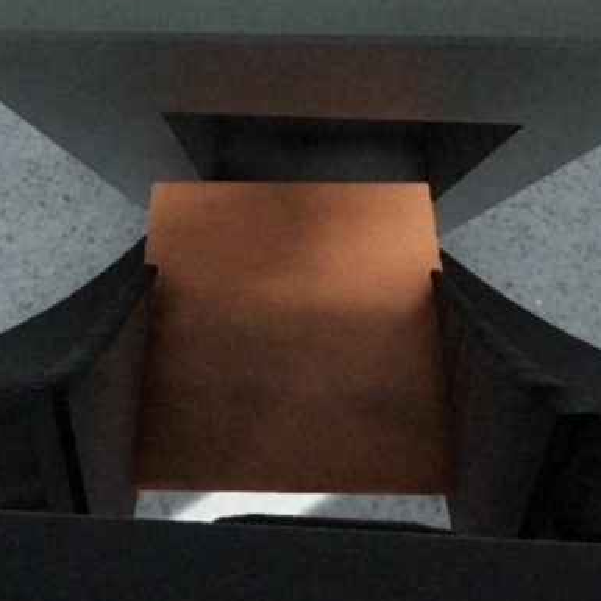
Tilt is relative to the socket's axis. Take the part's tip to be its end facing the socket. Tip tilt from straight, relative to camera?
4° away from the camera.

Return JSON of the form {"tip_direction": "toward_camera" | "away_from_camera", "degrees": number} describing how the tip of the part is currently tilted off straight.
{"tip_direction": "away_from_camera", "degrees": 4}

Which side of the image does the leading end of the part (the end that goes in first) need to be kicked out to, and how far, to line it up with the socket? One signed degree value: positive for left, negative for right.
-4°

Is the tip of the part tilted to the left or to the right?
The tip is tilted to the left.

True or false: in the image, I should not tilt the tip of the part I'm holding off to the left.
True

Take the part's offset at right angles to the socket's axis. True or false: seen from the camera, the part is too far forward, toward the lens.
False

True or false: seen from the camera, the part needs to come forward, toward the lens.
True

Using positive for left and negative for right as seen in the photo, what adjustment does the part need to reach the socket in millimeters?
-10.2 mm

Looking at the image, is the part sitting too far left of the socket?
Yes
